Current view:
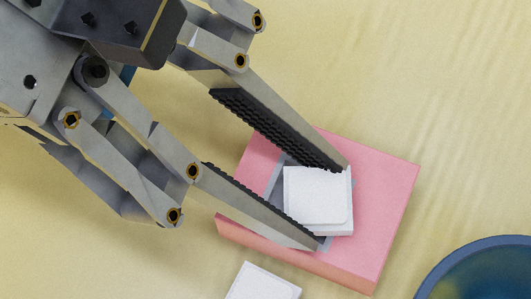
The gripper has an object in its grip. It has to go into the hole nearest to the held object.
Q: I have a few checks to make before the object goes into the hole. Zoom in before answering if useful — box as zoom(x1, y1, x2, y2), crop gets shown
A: zoom(200, 89, 410, 299)
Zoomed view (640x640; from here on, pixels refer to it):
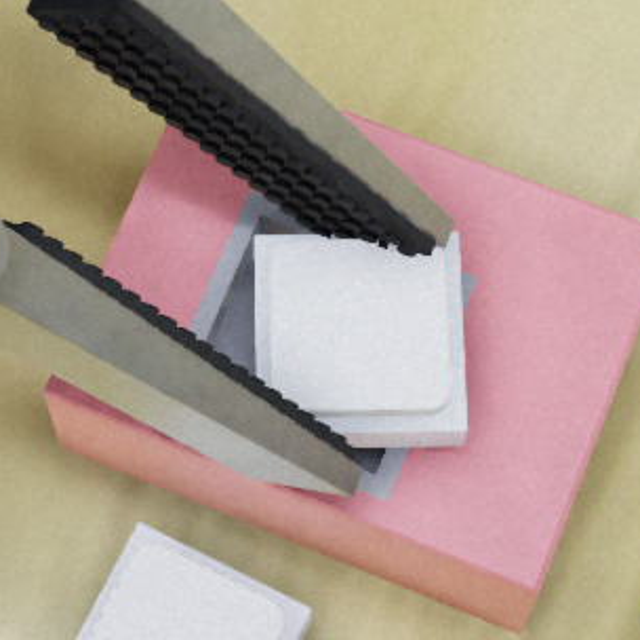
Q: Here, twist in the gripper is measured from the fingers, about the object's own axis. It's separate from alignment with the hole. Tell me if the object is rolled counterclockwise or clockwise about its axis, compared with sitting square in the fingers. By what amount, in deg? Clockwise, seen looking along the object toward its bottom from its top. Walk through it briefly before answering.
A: Across its bottom, its midline runs from (256, 350) to (459, 347)
Square in the fingers, that would run from (263, 315) to (454, 383)
So it's rolled about 21° counterclockwise
Answer: counterclockwise, 21°
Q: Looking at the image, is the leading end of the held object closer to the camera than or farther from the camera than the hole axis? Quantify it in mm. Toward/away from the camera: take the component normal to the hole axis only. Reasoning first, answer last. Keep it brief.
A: Bottom at (358, 349), hole at (317, 342)
Gap along the axis ≈ 1.7 mm
Pushed straight in, it lands at (357, 352)
Its miss has a component of 8.2 px closer to the camera
Scale that way ≈ 6.21 px/mm
Offset = 8.2 / 6.21 = 1.3 mm
Answer: closer, 1.3 mm
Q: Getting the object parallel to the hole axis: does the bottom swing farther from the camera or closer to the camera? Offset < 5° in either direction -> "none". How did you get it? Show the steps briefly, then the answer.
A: Bottom at (358, 349)
10 mm back along its center line: (359, 330)
If it were straight, that would be at (359, 329)
The difference has a component of 1.0 px closer to the camera
At about 6.38 px/mm, that's 1.0 / 6.38 = 0.2 mm
Its top leans asin(0.2 / 10) = 1° that way, so its bottom points farther from the camera
Answer: none
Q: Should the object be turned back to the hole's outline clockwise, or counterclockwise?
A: clockwise
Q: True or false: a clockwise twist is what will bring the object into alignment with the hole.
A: True
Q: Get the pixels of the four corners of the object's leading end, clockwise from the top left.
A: (255, 254), (455, 250), (464, 446), (258, 450)
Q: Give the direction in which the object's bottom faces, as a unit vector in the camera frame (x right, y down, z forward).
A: [0.04, 0.34, 0.94]
